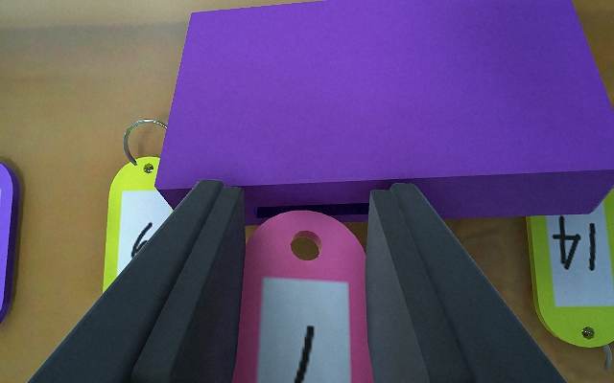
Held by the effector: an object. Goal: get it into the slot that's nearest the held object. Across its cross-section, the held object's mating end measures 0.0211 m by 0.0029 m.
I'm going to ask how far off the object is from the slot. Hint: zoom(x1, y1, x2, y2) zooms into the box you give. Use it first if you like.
zoom(140, 83, 440, 383)
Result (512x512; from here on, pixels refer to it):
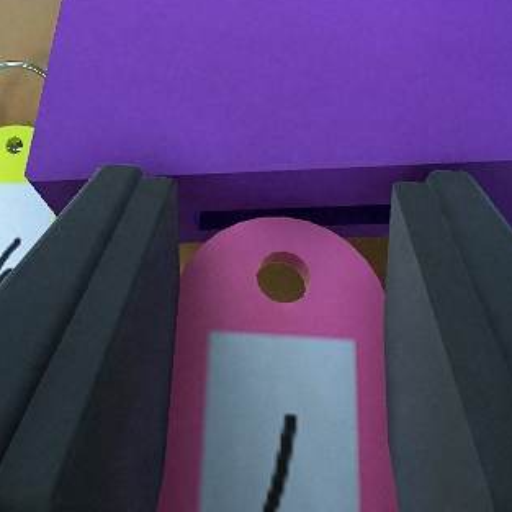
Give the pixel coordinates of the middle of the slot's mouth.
(299, 217)
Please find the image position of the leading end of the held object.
(282, 222)
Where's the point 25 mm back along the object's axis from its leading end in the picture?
(277, 480)
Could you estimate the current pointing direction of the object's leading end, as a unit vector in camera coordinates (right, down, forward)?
[0.02, -0.88, 0.47]
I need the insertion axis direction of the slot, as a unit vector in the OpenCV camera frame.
[0.03, -0.87, 0.50]
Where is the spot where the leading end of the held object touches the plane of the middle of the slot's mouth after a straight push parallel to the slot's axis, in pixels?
(283, 208)
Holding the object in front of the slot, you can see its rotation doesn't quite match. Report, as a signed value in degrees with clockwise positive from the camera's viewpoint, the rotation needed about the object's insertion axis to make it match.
-16 degrees
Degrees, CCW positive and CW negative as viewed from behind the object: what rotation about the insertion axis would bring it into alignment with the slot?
16°
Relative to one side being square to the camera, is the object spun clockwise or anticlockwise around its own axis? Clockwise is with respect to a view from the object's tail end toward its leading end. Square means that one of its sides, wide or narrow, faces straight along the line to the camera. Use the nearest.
Clockwise
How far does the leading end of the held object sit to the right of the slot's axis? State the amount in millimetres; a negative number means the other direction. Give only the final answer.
-1.7
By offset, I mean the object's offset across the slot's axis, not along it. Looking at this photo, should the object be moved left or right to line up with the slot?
It should be moved right.
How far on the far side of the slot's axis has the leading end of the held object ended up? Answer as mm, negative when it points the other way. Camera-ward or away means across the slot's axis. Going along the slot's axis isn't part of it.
-1.8
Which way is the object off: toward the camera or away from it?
Toward the camera, 1.8 mm.
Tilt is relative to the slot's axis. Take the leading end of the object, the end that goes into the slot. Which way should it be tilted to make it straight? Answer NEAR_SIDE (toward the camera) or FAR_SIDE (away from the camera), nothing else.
FAR_SIDE
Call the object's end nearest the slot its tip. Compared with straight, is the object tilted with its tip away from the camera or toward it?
It's tilted with its tip toward the camera.
